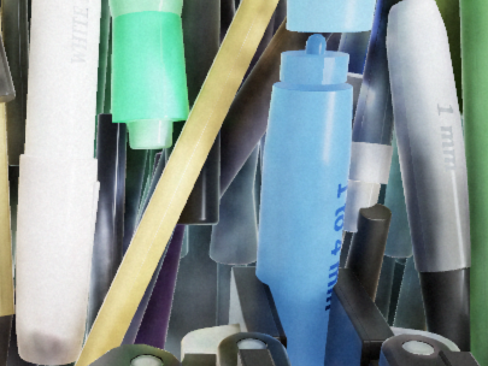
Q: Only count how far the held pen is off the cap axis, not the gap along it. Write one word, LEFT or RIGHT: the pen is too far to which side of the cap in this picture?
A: LEFT

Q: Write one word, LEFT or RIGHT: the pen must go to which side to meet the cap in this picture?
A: RIGHT

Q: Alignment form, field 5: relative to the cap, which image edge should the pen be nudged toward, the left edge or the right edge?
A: Right edge
